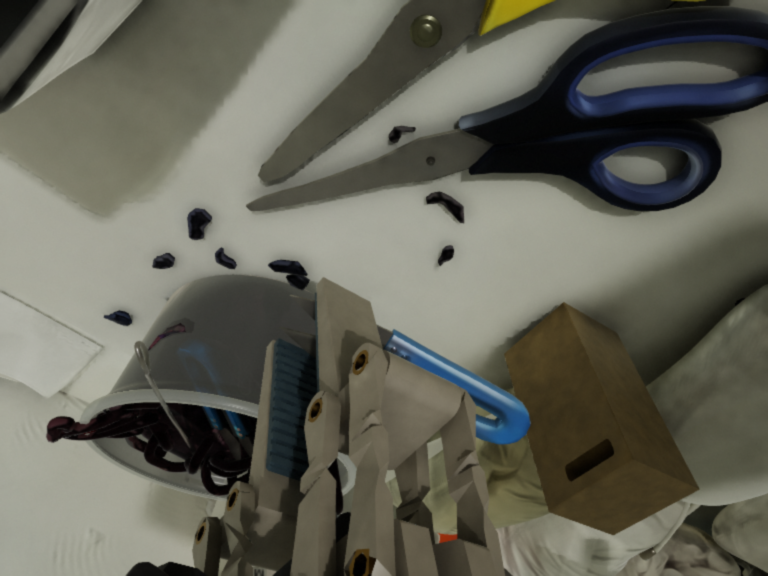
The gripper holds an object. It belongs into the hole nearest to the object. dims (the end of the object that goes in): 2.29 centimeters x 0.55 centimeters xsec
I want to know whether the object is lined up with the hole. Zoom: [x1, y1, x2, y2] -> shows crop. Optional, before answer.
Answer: [430, 346, 660, 576]
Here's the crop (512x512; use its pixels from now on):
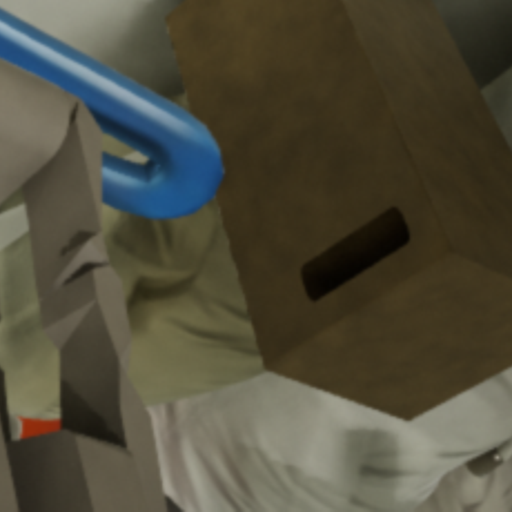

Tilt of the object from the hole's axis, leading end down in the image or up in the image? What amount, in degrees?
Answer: 4° down

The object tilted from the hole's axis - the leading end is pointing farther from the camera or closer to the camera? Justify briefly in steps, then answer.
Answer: If it were straight, the object would be seen about 48° from end-on
It's seen about 58° from end-on
Its back end leans 58 - 48 = 10° farther from the camera, so its leading end points closer to the camera
Answer: closer

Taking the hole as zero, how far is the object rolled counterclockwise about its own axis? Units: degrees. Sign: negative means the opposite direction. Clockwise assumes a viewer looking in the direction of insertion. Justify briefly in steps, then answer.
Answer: Across its leading end, its midline runs from [192, 211] to [229, 171]
Matched to the hole, that would run from [192, 207] to [230, 175]
So it's rolled about 11° counterclockwise
Answer: 11

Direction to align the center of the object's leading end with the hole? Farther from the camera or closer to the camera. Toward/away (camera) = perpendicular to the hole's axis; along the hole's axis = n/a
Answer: closer

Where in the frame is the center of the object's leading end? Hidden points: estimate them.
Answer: [210, 191]

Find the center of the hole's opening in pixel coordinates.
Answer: [353, 254]

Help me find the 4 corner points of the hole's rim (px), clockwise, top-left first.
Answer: [298, 268], [397, 203], [413, 240], [310, 304]

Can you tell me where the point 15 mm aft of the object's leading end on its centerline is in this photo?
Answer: [143, 156]

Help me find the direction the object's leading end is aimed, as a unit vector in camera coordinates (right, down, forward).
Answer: [0.85, 0.47, 0.21]

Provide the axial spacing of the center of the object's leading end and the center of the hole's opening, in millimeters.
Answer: 34.5

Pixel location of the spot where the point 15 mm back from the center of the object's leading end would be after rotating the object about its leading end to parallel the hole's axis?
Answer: [148, 165]

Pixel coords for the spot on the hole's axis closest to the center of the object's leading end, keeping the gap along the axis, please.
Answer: [221, 198]

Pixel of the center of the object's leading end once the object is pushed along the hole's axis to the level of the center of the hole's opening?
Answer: [342, 248]

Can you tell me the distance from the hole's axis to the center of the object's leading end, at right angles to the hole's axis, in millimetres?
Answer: 3.0
